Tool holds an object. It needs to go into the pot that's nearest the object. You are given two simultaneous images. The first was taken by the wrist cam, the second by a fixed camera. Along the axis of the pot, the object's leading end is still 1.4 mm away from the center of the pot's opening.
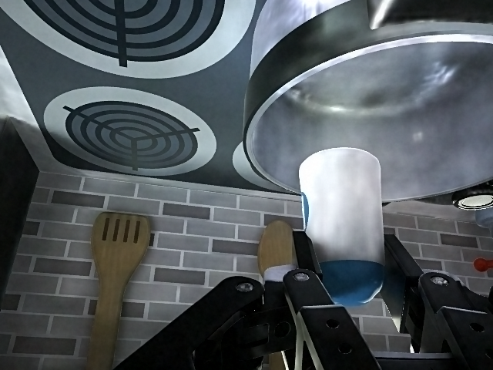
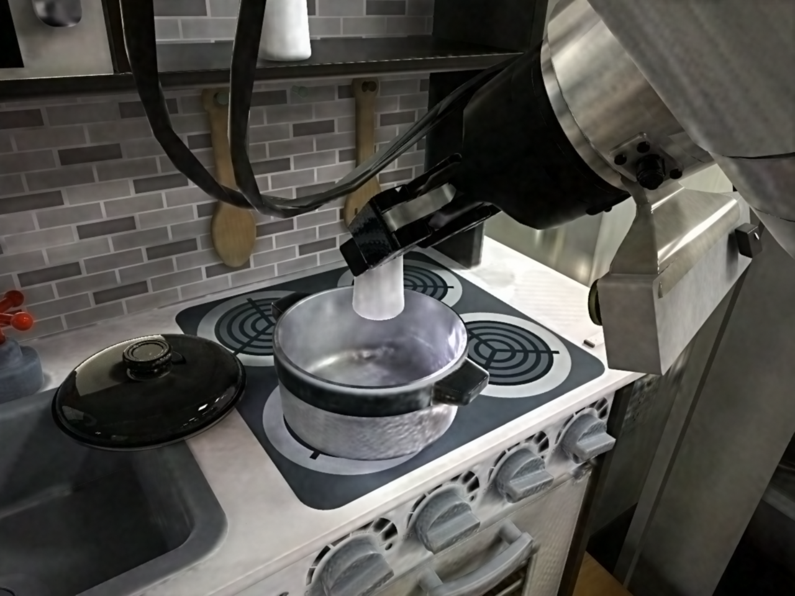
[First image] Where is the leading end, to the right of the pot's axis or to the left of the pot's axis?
left
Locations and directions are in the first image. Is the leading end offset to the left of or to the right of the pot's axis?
left
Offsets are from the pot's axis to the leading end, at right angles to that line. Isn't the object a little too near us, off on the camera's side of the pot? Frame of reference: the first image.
No
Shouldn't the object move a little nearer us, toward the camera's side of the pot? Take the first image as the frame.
Yes
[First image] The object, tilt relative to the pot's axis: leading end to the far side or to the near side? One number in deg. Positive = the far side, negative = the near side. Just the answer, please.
0
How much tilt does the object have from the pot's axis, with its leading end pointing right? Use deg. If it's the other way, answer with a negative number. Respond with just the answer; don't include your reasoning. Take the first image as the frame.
0
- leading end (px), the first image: [338, 164]
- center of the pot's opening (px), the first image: [393, 147]
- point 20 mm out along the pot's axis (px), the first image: [399, 192]
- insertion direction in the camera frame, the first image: [0.04, -0.91, 0.42]
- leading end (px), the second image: [378, 308]
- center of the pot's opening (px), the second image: [371, 329]
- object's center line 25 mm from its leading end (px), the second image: [378, 275]
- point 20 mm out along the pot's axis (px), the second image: [371, 301]
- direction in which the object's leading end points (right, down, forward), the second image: [-0.03, 0.87, 0.49]
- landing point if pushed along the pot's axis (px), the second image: [378, 310]
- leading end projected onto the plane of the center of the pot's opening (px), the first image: [338, 161]
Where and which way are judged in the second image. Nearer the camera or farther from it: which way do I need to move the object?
Nearer the camera.
